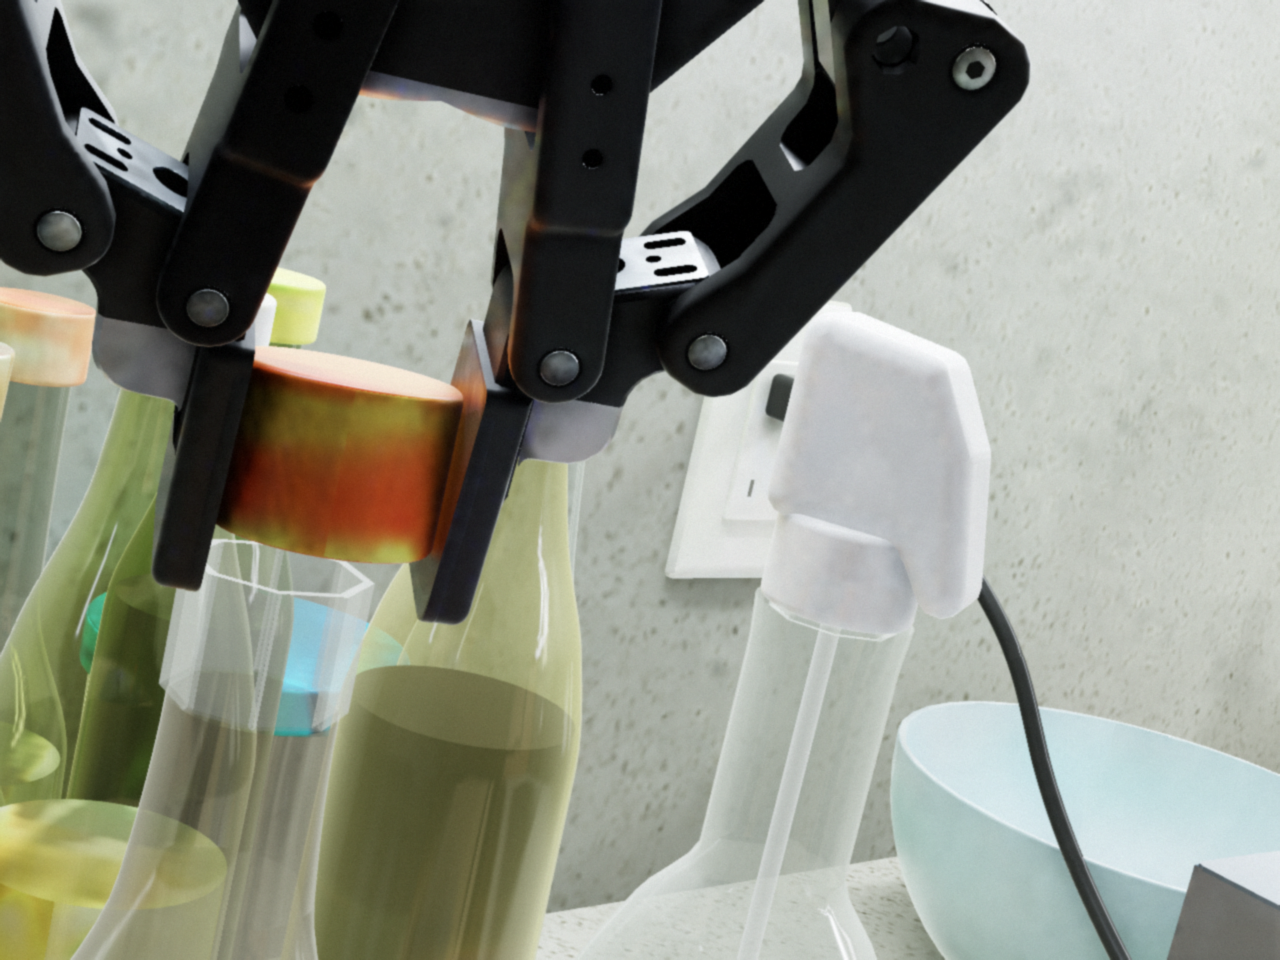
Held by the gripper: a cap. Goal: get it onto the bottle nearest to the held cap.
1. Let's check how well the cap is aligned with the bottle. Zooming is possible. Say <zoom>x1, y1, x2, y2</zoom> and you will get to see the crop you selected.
<zoom>20, 230, 420, 630</zoom>
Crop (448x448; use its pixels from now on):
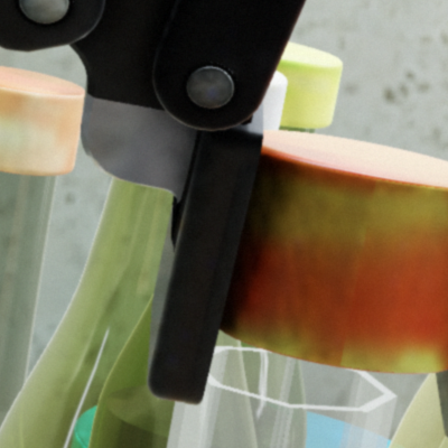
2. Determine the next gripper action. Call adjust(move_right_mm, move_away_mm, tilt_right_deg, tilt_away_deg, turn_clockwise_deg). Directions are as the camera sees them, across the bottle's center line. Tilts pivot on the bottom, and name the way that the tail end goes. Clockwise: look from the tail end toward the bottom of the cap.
adjust(-4.2, -0.4, 0, -2, 0)
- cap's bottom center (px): (334, 340)
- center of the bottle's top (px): (291, 377)
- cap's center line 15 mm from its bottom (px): (358, 219)
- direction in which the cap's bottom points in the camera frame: [-0.21, 0.97, 0.15]
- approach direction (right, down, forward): [-0.22, 0.96, 0.18]
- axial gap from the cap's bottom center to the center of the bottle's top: 5.4 mm
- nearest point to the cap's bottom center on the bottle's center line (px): (299, 335)
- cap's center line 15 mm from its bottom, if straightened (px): (358, 220)
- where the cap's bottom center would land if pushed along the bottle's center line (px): (326, 383)
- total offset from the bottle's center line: 4.2 mm
